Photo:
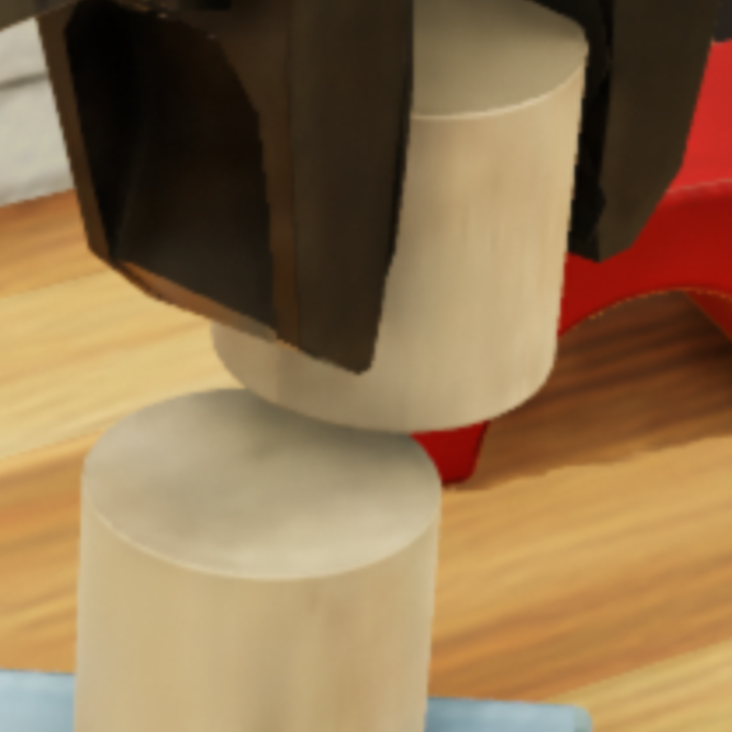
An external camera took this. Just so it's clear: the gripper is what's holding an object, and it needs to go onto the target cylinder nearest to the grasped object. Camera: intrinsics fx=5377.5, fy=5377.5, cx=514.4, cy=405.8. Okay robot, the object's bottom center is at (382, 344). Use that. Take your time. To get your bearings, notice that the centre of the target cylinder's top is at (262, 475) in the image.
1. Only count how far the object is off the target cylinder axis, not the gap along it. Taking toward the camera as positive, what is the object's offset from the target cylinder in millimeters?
-18 mm

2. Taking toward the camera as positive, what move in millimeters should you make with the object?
18 mm
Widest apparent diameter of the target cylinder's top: 362 px
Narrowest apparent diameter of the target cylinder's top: 188 px
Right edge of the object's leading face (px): (553, 357)
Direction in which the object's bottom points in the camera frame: [-0.09, 0.85, 0.52]
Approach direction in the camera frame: [-0.07, 0.86, 0.51]
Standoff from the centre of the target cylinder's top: 2 mm
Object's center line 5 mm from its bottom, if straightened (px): (385, 291)
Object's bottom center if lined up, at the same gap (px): (264, 450)
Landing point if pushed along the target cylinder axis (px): (380, 369)
